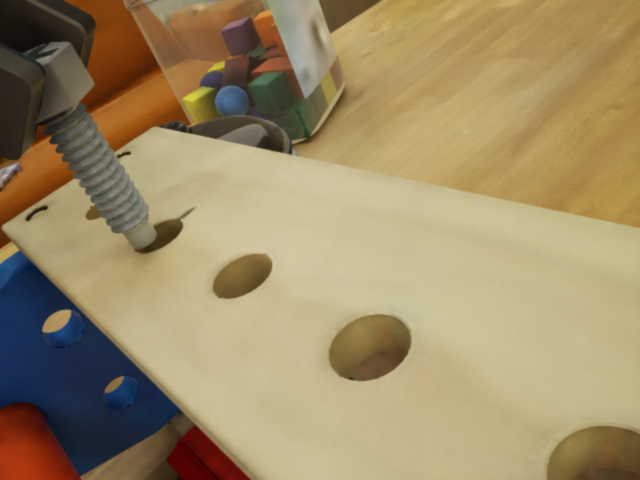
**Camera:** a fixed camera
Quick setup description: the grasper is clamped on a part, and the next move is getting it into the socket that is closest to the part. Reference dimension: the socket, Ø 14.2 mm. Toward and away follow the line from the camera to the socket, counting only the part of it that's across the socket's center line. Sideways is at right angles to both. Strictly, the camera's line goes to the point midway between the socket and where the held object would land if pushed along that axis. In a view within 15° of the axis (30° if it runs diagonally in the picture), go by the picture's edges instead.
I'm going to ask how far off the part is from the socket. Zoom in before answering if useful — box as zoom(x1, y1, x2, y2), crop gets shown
zoom(0, 60, 240, 300)
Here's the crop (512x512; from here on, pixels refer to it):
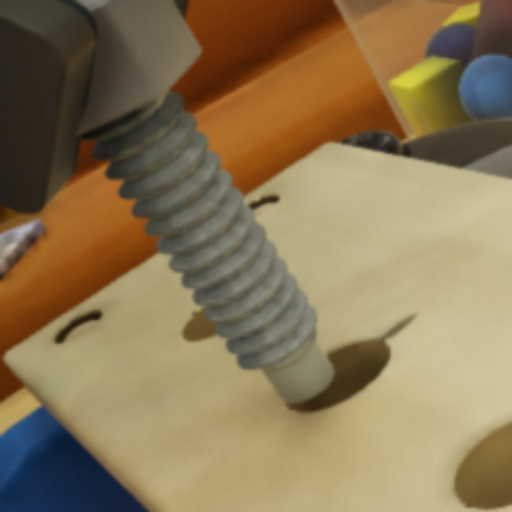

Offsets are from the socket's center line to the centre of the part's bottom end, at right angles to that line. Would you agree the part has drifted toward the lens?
Yes

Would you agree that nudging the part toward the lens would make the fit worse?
Yes

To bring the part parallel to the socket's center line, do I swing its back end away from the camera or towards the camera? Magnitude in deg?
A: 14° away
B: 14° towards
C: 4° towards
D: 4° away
D

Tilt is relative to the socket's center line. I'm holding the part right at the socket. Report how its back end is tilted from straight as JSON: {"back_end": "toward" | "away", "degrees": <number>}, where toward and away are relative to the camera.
{"back_end": "toward", "degrees": 4}

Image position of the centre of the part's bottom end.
(308, 385)

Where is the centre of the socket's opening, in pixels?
(338, 373)

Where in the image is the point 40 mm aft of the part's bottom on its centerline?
(121, 102)

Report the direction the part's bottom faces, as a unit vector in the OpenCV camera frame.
[0.29, 0.74, 0.61]

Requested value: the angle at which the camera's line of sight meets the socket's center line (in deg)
65°

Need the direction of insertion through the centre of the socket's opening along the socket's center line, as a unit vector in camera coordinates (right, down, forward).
[0.34, 0.76, 0.56]

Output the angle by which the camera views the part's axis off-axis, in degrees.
61°

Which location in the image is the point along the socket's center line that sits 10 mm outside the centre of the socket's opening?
(297, 311)

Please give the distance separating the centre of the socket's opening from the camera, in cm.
15.7 cm

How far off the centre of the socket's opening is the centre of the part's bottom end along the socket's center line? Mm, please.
2.0 mm

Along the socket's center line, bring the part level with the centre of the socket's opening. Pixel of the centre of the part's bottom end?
(317, 397)
